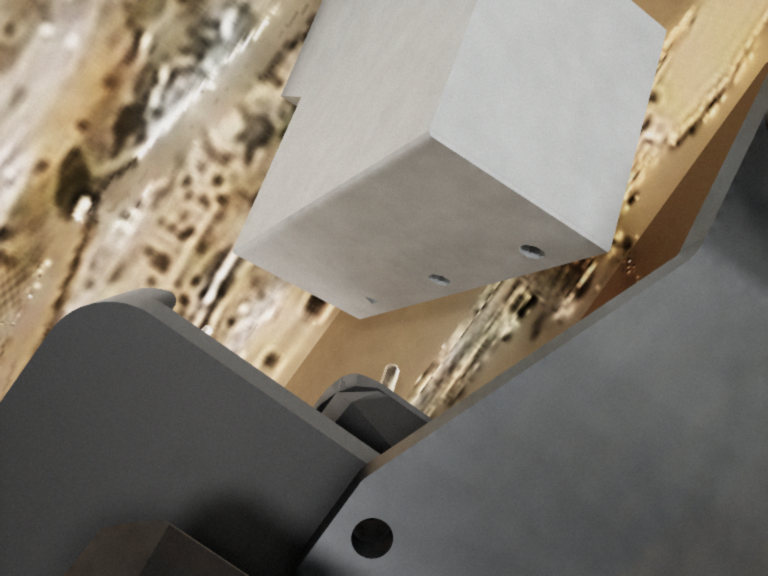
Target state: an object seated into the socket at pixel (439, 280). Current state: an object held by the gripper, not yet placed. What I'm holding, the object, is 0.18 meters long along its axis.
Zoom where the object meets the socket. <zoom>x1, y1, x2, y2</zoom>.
<zoom>360, 250, 500, 390</zoom>
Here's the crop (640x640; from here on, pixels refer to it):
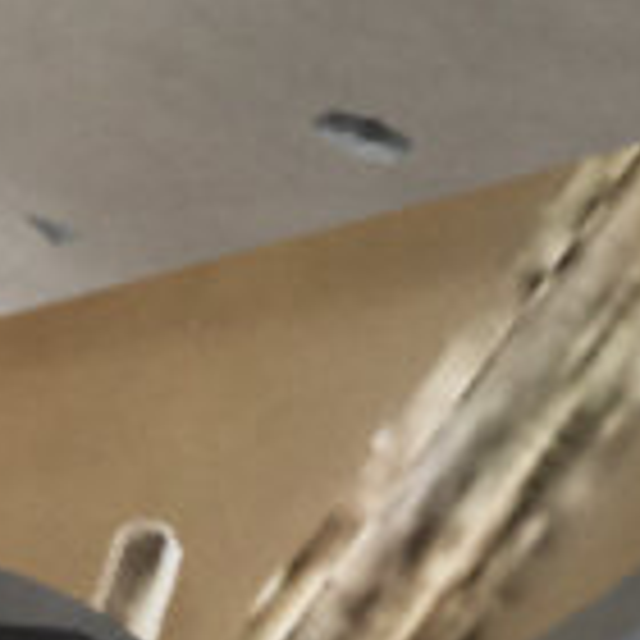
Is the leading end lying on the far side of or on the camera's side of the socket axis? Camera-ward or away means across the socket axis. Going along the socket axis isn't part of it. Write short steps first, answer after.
Leading end at (154, 527), socket at (364, 137)
Gap along the axis ≈ 17.4 mm
Pushed straight in, it lands at (257, 228)
Its miss has a component of 120.2 px away from the camera
Scale that way ≈ 7.04 px/mm
Offset = 120.2 / 7.04 = 17.1 mm
Answer: far side
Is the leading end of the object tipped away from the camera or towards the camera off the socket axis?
away
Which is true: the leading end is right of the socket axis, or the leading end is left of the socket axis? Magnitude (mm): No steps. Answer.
left, 3.6 mm
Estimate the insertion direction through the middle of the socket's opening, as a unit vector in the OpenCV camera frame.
[0.32, -0.88, 0.35]
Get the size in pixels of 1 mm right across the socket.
20.5
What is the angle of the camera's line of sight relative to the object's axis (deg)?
69°
